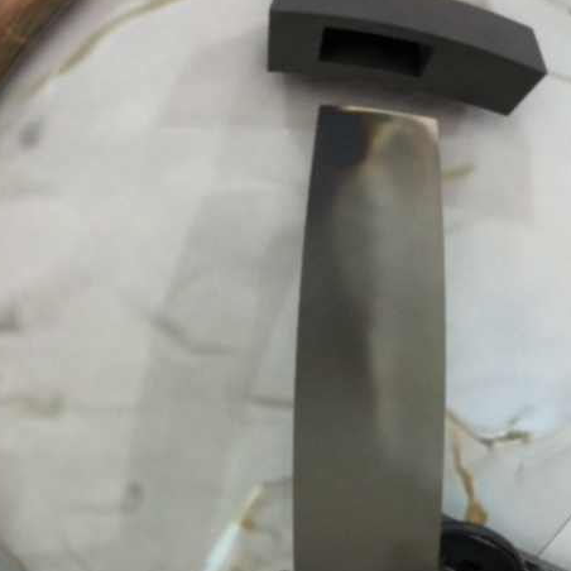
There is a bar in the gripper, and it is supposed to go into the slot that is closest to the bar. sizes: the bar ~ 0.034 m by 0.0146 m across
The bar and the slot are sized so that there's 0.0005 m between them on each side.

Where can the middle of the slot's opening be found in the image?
(375, 51)
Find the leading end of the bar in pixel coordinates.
(375, 125)
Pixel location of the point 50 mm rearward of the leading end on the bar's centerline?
(370, 272)
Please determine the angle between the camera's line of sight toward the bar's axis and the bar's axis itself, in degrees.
47 degrees
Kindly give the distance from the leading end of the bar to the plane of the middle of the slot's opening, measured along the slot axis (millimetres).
27.9 mm
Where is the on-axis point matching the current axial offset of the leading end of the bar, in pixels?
(373, 108)
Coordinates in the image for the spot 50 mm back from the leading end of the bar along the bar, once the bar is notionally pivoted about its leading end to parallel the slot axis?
(370, 275)
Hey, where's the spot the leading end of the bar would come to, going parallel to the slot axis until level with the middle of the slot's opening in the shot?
(377, 68)
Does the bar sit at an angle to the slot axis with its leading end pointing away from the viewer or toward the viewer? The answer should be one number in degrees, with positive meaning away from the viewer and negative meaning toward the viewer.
2
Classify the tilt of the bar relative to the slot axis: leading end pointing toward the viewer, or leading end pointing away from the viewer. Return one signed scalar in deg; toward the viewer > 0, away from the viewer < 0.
-2
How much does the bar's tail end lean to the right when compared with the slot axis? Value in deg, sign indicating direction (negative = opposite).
0
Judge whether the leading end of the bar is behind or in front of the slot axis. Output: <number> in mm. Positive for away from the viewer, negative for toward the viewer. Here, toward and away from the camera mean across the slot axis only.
7.8
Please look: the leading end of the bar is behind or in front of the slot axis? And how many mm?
Behind, 7.8 mm
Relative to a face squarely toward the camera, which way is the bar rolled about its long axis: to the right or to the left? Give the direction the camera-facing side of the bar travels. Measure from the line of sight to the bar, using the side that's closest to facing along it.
Right
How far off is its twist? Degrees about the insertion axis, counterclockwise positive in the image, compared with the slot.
+4
